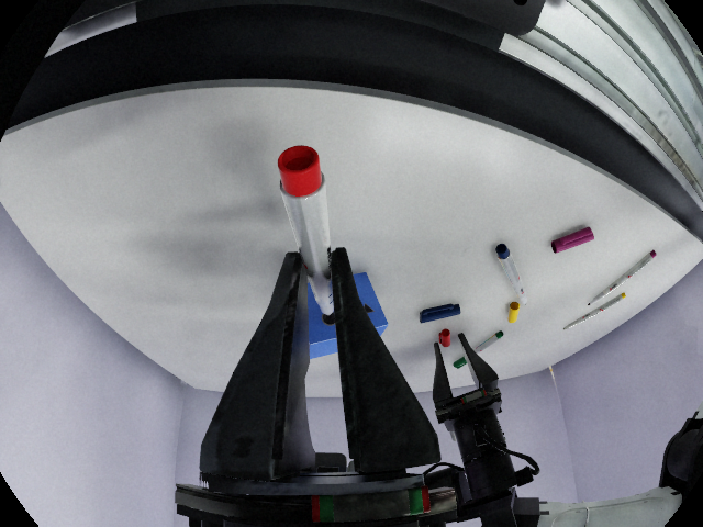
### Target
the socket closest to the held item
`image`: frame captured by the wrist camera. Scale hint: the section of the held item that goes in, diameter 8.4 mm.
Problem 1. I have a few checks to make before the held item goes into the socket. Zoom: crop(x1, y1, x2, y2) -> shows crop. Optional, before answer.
crop(290, 260, 400, 370)
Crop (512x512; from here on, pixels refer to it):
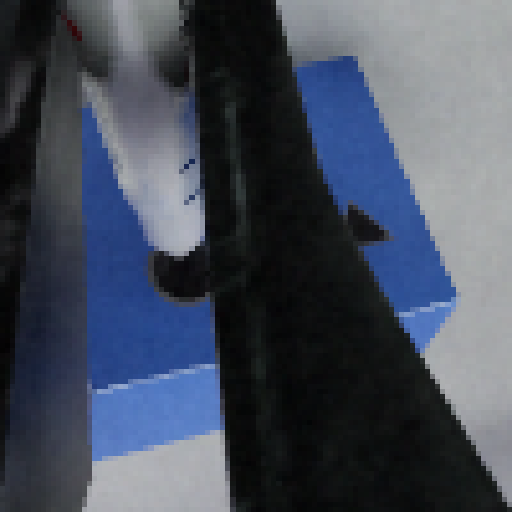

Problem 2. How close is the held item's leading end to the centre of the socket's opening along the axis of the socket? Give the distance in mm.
2.6 mm

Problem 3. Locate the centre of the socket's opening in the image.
x=184, y=270

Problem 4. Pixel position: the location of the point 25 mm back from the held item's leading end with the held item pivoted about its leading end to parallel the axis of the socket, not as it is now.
x=203, y=164

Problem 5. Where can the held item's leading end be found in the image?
x=181, y=252

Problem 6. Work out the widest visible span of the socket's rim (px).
65 px

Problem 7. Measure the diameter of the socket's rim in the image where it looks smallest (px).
57 px

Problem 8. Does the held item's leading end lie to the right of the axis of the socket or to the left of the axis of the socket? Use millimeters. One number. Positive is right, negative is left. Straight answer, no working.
-1.1

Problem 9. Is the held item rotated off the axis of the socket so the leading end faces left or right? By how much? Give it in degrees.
right, 6°

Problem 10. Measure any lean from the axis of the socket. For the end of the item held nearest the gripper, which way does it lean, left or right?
left

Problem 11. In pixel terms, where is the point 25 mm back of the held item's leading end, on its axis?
x=170, y=204

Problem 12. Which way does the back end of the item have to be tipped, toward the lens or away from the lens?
Away from the lens

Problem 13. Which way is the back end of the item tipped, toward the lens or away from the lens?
Toward the lens

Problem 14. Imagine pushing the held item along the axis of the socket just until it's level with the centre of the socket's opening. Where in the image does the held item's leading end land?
x=179, y=260

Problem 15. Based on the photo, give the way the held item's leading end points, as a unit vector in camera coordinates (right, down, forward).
[-0.02, 0.41, 0.91]

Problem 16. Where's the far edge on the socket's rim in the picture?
x=191, y=242
